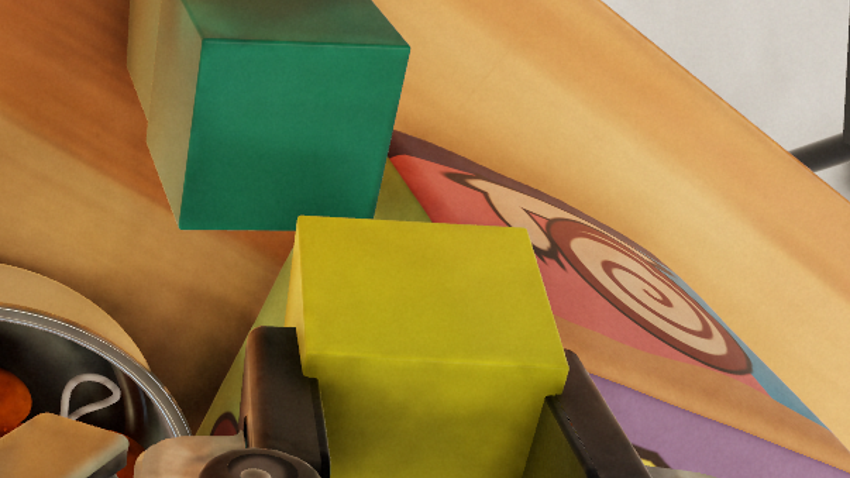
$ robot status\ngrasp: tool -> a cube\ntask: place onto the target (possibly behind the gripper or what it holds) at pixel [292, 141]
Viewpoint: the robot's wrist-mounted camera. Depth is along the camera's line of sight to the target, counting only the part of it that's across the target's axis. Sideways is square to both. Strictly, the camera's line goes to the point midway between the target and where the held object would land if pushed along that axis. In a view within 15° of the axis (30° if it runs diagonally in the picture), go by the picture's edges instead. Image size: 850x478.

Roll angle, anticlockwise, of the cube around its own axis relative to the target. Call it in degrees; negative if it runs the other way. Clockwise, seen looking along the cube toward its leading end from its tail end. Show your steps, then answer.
Across its leading end, its midline runs from (286, 309) to (504, 322)
Matched to the target, that would run from (287, 303) to (502, 328)
So it's rolled about 4° anticlockwise
Answer: 4
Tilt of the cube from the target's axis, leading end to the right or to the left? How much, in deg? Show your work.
Leading end at (394, 315)
20 mm back along its center line: (409, 413)
If it were straight, that would be at (446, 405)
The difference has a component of 35.7 px to the left
At about 8.39 px/mm, that's 35.7 / 8.39 = 4.3 mm
Its tail end leans asin(4.3 / 20) = 12° that way, so its leading end points to the right
Answer: right, 12 degrees
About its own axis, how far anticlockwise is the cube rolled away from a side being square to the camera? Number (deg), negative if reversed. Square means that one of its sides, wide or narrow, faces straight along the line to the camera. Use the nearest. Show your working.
Across its leading end, its midline runs from (286, 309) to (504, 322)
Square to the camera, that would run from (286, 332) to (506, 298)
So it's rolled about 15° clockwise
Answer: -15
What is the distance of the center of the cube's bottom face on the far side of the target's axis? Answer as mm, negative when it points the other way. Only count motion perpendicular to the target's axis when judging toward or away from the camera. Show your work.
Leading end at (394, 315), target at (292, 141)
Gap along the axis ≈ 24.8 mm
Pushed straight on, it lands at (342, 224)
Its miss has a component of 96.7 px further from the camera
Scale that way ≈ 5.9 px/mm
Offset = 96.7 / 5.9 = 16.4 mm
Answer: 16.4
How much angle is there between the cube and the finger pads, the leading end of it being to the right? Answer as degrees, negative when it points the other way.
0
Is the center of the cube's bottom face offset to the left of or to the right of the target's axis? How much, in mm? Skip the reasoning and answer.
right, 0.4 mm
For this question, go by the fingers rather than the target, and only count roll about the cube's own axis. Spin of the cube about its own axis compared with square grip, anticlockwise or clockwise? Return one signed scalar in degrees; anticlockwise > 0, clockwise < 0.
1
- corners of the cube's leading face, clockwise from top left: (297, 214), (527, 227), (482, 407), (275, 394)
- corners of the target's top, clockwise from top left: (202, 38), (414, 45), (372, 233), (177, 232)
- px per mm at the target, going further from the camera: 6.2
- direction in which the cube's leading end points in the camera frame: [0.06, -0.63, 0.77]
